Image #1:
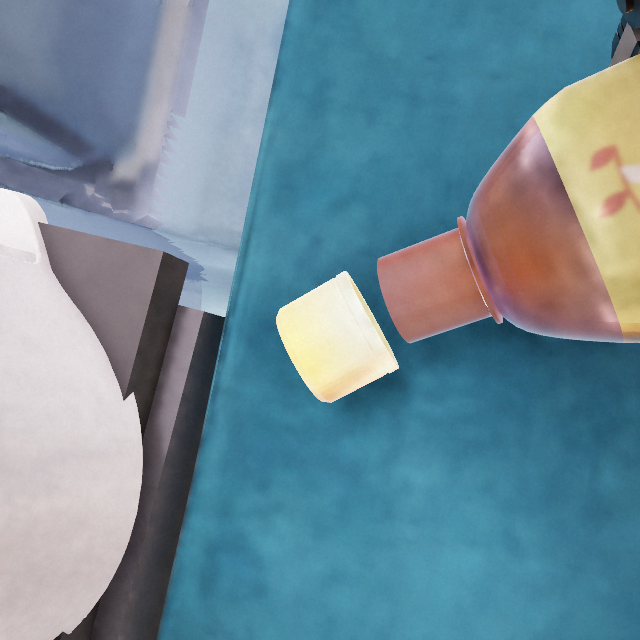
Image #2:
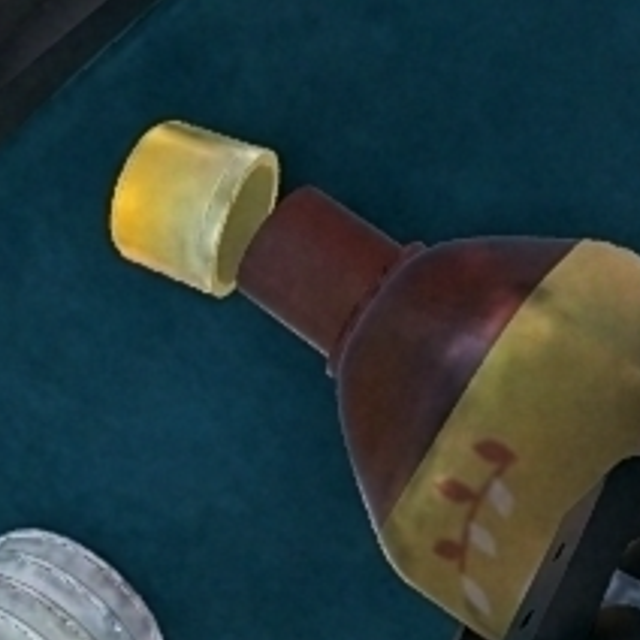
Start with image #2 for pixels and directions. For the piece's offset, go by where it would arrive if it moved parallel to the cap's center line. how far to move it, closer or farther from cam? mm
farther, 4 mm

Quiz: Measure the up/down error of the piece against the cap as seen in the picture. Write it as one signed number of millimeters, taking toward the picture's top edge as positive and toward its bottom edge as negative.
-1 mm

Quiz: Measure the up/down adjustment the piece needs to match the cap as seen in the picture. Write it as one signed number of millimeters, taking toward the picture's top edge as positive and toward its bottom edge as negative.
+1 mm

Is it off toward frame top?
No

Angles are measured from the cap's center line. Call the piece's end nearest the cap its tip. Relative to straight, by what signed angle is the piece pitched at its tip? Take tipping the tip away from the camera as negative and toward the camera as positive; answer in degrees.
-6°

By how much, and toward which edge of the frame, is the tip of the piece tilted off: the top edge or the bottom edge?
14° toward the top edge
